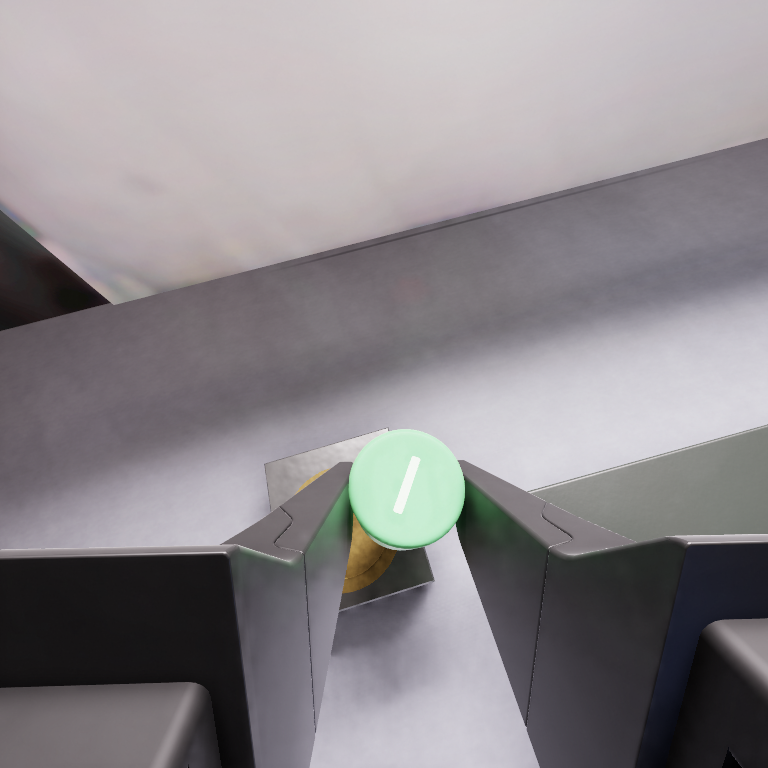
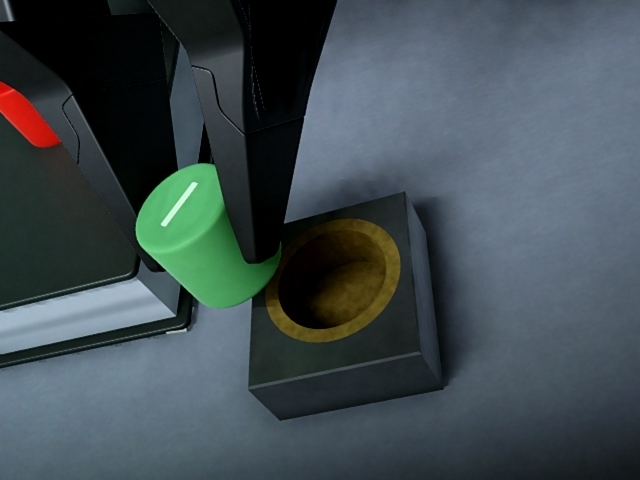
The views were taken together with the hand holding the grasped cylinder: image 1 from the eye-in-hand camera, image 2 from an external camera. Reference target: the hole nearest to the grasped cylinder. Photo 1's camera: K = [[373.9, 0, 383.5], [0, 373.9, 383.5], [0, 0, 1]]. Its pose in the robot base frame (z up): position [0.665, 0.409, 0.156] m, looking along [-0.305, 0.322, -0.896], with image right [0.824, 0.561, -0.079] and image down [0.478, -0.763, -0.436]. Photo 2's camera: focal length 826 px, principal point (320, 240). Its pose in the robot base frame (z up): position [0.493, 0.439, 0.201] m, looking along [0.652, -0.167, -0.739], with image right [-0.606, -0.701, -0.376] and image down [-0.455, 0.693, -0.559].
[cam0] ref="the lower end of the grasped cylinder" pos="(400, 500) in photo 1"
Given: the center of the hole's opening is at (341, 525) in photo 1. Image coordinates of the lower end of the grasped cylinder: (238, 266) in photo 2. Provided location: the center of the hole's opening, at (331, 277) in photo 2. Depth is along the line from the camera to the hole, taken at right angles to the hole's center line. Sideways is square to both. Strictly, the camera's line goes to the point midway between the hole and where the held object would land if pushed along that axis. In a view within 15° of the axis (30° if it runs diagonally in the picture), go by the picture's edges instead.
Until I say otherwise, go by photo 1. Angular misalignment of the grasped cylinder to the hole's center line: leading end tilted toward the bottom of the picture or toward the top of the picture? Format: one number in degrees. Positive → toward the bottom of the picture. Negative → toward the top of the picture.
-1.3

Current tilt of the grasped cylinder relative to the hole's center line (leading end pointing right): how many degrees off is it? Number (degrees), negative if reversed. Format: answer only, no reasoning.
-5.5

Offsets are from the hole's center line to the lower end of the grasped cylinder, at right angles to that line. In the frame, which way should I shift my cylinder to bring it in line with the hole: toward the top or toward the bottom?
bottom

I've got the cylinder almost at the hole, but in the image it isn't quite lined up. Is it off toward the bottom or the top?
top
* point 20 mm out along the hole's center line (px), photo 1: (329, 518)
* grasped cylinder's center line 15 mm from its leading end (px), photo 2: (208, 234)
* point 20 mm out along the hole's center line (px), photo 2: (303, 237)
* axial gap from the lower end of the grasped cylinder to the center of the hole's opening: 15.1 mm
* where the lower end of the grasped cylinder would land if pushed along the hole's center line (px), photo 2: (261, 294)
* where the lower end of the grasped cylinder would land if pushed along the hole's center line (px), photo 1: (402, 507)

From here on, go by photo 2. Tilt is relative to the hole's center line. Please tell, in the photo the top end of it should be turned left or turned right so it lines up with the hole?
right

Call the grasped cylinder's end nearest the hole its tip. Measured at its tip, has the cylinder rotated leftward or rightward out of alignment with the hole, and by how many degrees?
Rightward, 2.9°
